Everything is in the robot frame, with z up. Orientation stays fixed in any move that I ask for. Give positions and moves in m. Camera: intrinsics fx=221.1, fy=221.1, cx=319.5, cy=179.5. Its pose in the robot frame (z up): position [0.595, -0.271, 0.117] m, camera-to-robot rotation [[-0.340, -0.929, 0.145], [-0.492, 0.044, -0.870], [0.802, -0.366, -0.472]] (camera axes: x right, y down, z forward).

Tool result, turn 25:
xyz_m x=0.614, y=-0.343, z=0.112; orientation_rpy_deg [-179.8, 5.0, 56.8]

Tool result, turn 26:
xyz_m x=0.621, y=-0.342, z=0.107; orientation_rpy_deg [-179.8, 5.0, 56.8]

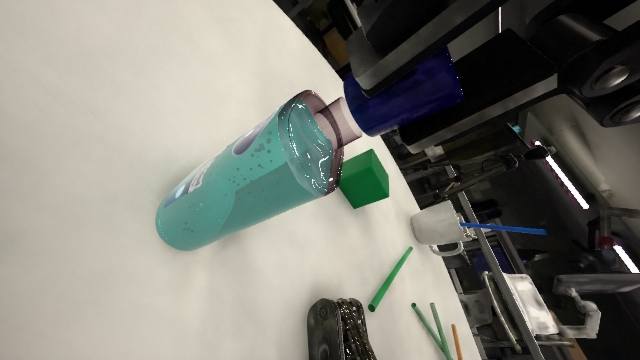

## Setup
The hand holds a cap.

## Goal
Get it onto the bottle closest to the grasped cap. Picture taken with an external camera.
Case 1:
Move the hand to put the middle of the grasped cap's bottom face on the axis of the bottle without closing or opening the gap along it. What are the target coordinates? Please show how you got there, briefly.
Now at x=0.621, y=-0.342, z=0.107
Move by x=-0.002, y=0.001, z=0.000
x: 0.621 - 0.002 = 0.619
y: -0.342 + 0.001 = -0.341
z: 0.107 + 0.000 = 0.107
Final answer: x=0.619, y=-0.341, z=0.107
